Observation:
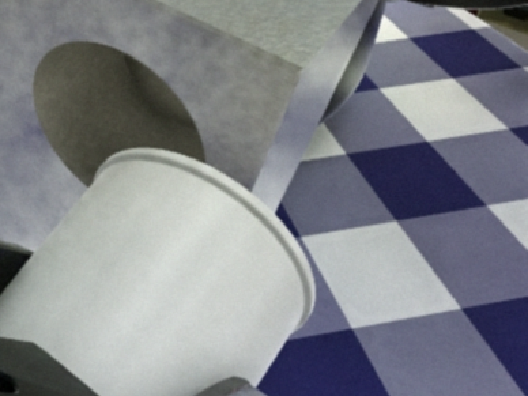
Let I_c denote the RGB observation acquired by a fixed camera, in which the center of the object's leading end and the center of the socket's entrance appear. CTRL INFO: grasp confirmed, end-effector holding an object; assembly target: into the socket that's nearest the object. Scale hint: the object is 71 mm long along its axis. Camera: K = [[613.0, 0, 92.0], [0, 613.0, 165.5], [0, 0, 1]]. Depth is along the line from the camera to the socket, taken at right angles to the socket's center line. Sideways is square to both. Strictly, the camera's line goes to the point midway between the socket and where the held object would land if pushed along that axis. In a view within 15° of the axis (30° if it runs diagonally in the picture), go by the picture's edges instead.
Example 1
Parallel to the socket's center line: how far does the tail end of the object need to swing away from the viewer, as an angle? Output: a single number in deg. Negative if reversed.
-4

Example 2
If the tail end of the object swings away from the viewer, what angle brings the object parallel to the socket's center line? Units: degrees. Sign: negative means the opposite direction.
-4

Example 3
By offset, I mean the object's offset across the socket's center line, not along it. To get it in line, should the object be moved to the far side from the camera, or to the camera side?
To the far side from the camera, 17 mm.

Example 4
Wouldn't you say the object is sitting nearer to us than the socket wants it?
Yes
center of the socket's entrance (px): [112, 133]
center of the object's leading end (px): [196, 243]
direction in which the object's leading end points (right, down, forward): [0.60, -0.60, 0.52]
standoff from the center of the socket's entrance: 20 mm
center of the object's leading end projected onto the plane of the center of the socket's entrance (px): [243, 183]
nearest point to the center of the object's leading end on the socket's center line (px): [60, 182]
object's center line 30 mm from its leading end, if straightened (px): [102, 362]
